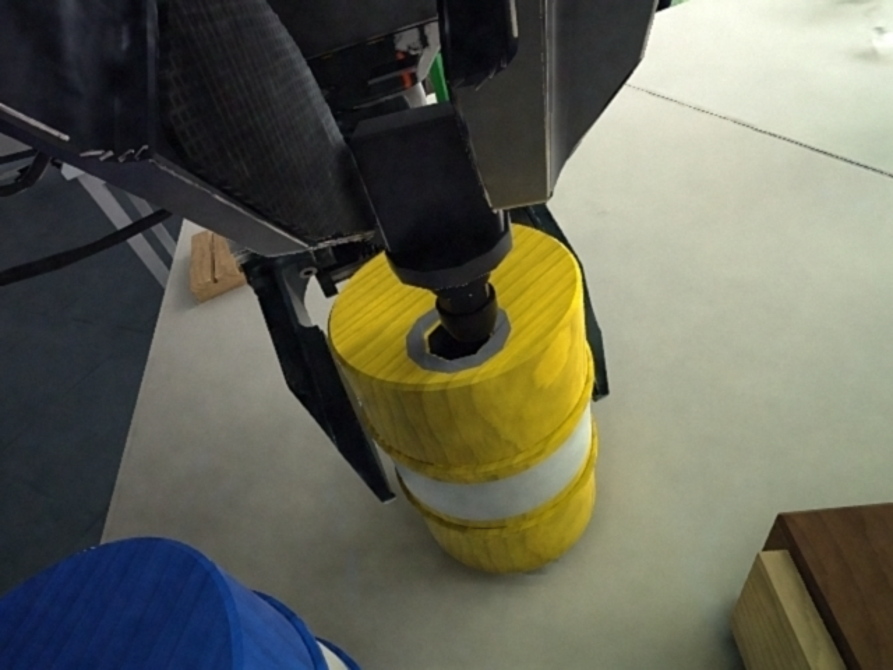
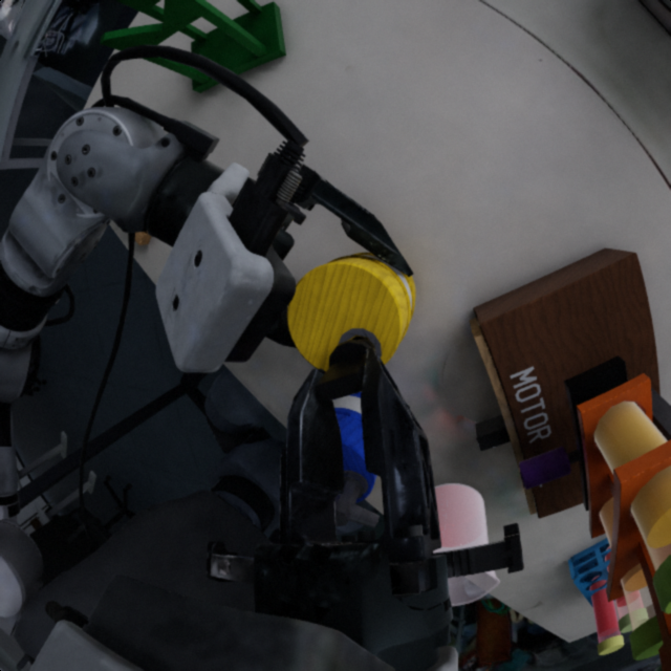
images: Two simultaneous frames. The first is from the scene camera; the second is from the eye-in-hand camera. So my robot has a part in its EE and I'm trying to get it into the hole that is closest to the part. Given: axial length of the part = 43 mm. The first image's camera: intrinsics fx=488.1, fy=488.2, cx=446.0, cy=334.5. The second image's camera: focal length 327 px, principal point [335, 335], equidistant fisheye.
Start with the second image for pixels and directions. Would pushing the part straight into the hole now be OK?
No. Move the part 3 mm to the left and 2 mm toward the bottom of the picture. Then guide it straight in.
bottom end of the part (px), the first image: [473, 326]
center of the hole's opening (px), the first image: [457, 333]
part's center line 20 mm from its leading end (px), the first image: [450, 245]
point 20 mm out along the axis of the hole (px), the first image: [432, 253]
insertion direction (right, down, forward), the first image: [0.24, 0.72, 0.65]
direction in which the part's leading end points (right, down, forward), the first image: [0.24, 0.70, 0.67]
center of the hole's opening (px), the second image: [359, 349]
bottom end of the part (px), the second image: [365, 348]
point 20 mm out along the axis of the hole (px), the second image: [348, 364]
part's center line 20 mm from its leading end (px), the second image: [355, 364]
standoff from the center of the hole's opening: 1 mm
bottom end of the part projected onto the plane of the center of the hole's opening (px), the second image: [365, 347]
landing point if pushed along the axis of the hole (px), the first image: [474, 330]
